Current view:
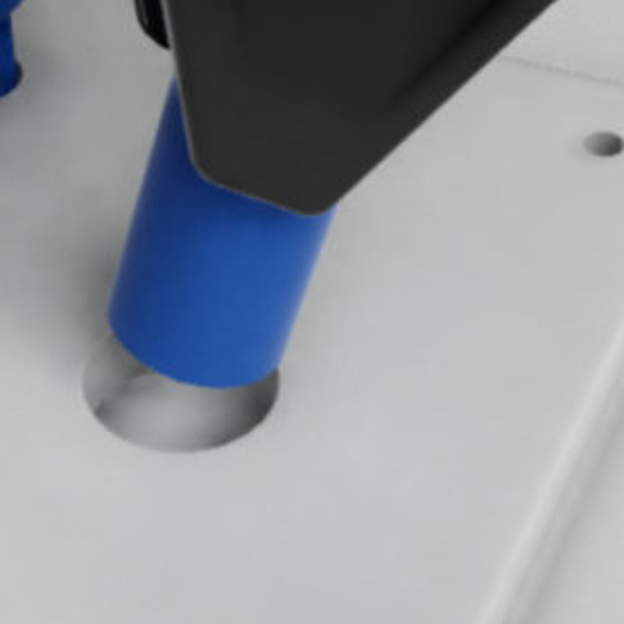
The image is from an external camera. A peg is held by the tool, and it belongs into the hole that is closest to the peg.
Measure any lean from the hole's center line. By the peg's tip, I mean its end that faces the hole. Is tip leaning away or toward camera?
toward

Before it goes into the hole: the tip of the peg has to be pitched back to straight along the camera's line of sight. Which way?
Away from the lens

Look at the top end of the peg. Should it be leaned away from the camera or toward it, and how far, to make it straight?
Toward the camera, 2 degrees

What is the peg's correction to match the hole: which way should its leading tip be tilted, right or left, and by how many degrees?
Right, 15 degrees

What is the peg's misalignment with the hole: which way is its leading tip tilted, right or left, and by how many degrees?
Left, 15 degrees

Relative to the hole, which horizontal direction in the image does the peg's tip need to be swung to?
Right

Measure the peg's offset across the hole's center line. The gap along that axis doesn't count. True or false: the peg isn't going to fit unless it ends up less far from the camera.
True

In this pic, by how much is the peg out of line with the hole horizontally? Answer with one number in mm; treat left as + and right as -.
-1.5 mm

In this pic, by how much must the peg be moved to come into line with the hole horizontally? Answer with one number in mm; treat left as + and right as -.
+1.5 mm

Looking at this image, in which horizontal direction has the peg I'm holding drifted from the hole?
To the right.
